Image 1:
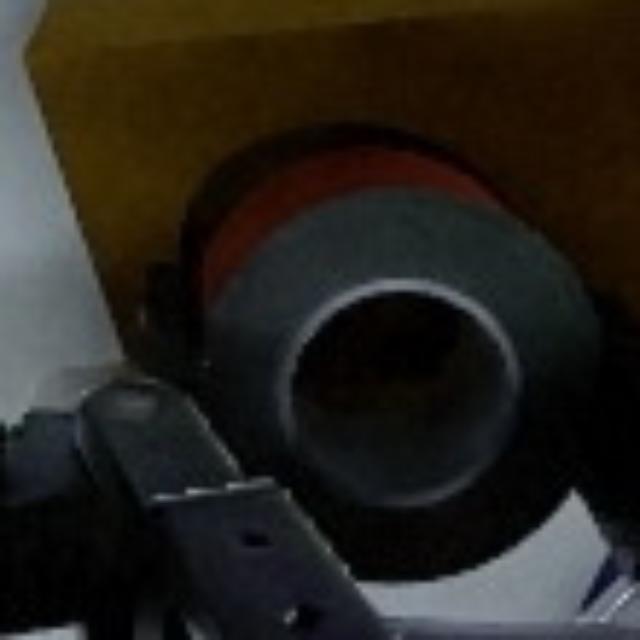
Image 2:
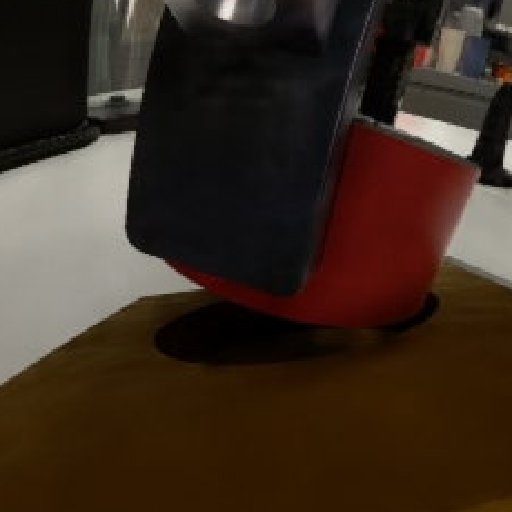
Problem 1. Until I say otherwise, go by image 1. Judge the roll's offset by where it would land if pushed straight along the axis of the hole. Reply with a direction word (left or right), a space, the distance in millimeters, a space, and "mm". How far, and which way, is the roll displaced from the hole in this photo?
right 3.1 mm
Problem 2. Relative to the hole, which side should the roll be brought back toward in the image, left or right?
Left
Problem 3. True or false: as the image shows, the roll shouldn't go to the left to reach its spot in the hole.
False
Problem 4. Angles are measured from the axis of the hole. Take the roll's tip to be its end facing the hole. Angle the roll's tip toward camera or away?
toward
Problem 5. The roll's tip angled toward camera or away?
away
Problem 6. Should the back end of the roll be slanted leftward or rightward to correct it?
It should be slanted leftward.
